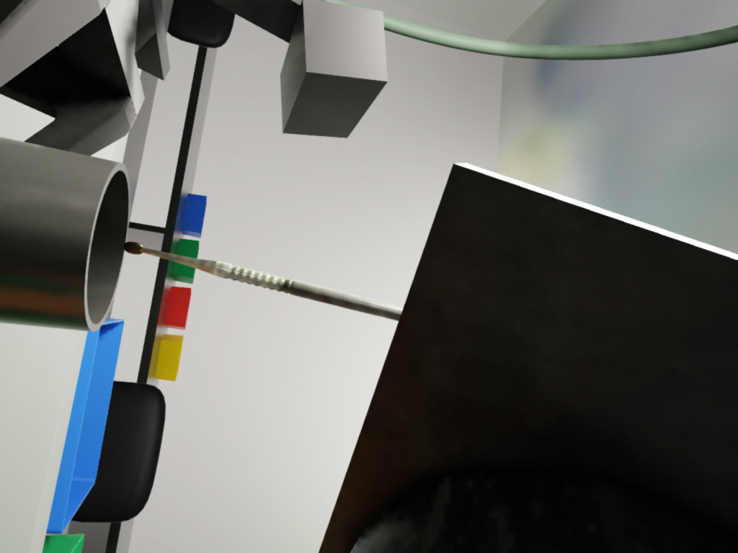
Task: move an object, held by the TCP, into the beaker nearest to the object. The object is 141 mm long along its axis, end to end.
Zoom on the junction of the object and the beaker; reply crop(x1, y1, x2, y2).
crop(0, 80, 310, 390)
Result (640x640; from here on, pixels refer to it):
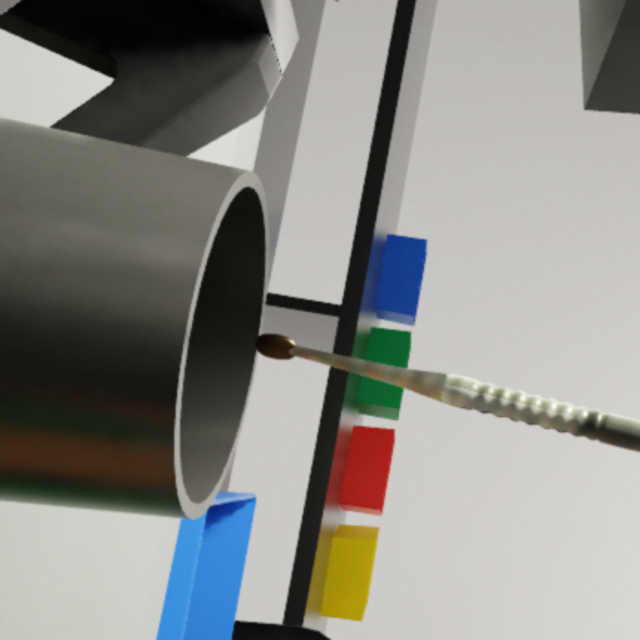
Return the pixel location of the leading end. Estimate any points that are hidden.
(256, 342)
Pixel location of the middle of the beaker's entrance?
(227, 345)
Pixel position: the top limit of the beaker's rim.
(254, 187)
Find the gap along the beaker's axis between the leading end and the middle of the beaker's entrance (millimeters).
4.0 mm
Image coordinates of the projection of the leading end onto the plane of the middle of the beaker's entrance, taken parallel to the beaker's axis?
(222, 336)
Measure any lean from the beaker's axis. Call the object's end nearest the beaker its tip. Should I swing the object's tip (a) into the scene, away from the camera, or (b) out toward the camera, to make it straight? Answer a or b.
b
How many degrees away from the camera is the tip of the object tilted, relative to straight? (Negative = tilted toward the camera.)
10°
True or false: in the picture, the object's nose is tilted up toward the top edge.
True
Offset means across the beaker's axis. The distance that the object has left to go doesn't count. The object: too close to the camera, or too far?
Too close
